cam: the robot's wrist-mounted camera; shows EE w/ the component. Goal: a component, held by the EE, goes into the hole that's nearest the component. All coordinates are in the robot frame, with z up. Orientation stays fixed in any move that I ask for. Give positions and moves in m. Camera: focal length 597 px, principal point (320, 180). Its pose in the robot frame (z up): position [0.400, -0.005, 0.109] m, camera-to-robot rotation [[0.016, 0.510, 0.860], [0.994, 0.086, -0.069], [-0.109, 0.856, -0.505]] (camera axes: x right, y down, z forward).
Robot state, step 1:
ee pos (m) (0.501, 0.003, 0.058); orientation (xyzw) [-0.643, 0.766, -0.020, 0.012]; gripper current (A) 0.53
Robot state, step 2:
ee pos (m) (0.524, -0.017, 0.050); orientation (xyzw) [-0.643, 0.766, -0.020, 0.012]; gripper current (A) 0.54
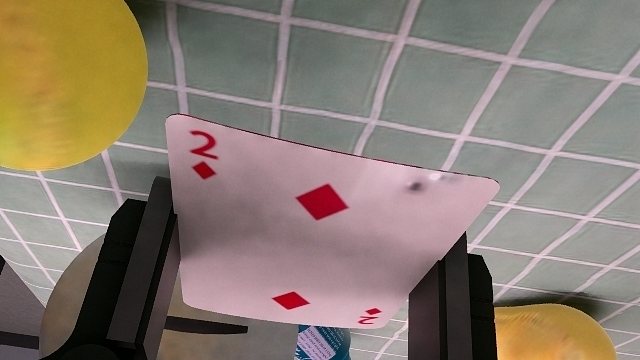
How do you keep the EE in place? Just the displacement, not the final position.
(0.000, 0.000, 0.000)
